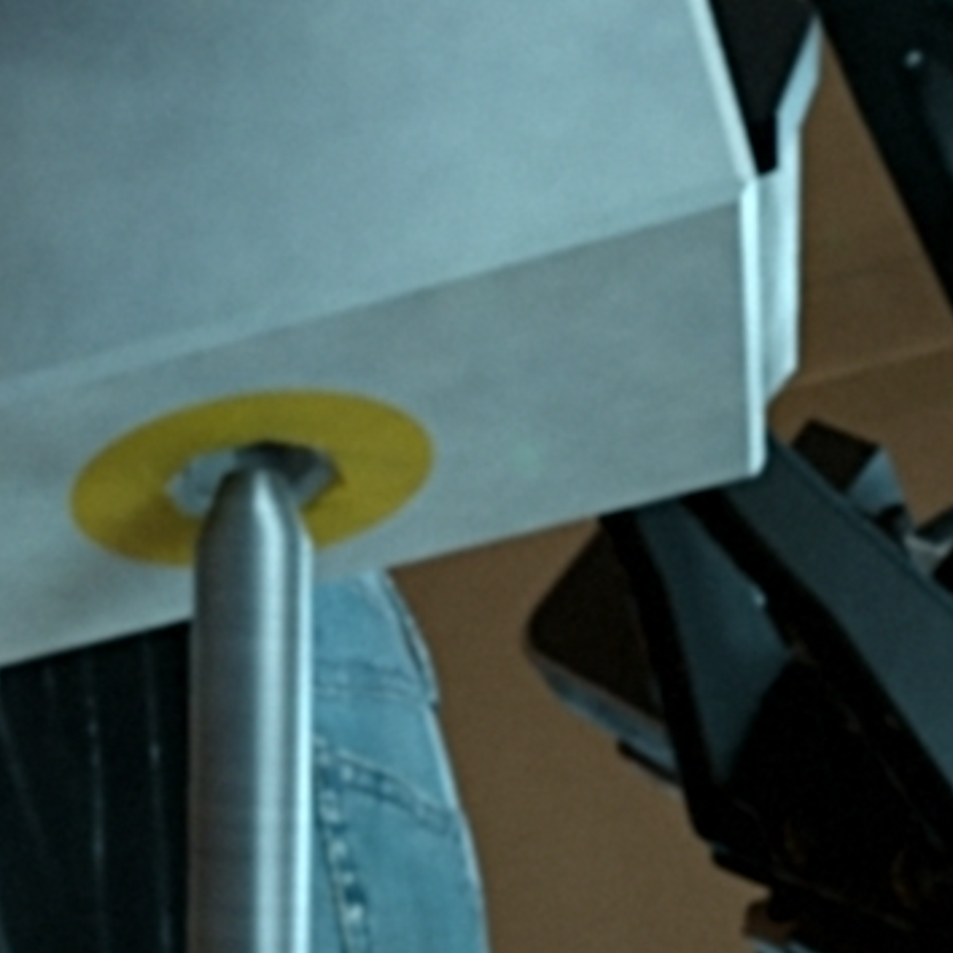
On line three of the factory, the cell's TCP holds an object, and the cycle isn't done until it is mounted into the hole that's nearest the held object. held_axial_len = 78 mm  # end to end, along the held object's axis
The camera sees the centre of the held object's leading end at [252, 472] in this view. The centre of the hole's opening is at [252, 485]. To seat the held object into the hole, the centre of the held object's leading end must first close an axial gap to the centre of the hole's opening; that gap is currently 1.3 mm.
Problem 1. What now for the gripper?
Tilt the object's back end 10 degrees right and 15 degrees toward the camera, pivoting on its leading end. Shift the object 4.6 mm away from the camera. Then slide it straight in.
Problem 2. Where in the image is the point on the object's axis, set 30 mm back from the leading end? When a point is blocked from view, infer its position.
[249, 915]
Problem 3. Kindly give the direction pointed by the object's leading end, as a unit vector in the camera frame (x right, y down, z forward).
[0.00, -1.00, 0.05]
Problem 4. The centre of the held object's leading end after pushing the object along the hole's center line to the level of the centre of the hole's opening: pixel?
[249, 455]
